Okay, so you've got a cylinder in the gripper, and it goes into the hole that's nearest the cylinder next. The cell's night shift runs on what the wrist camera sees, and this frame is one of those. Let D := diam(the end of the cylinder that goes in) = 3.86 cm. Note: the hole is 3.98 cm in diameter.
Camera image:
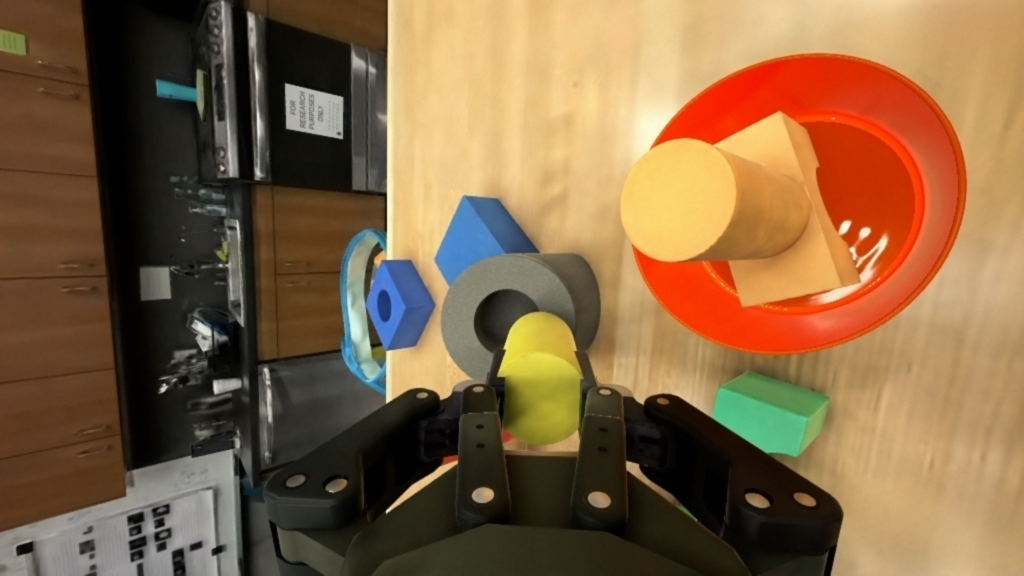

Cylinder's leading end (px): (540, 345)
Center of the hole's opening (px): (507, 323)
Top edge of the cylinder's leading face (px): (540, 311)
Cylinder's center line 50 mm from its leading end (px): (540, 376)
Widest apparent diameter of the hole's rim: 69 px
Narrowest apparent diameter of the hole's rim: 67 px
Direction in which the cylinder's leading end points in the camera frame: [0.07, -0.15, 0.99]
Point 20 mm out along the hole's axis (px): (504, 330)
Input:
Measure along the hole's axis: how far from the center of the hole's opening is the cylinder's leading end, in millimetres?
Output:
Unclear when looking along the axis: roughly 0 to 10 mm. A look from the side would help.
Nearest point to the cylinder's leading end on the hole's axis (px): (507, 325)
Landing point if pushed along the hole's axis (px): (540, 342)
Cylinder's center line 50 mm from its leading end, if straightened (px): (540, 370)
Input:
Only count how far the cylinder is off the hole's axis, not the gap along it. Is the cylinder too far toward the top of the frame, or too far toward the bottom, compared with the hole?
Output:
Too far toward the bottom
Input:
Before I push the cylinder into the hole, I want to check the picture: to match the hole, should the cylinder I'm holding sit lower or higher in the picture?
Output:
higher
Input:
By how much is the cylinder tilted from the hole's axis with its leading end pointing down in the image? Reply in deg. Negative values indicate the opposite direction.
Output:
-2.9
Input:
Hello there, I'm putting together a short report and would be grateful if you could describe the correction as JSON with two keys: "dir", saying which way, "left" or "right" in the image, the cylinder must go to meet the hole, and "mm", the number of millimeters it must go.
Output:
{"dir": "left", "mm": 18.9}
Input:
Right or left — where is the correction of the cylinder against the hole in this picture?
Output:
Left
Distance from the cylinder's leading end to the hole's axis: 21.9 mm
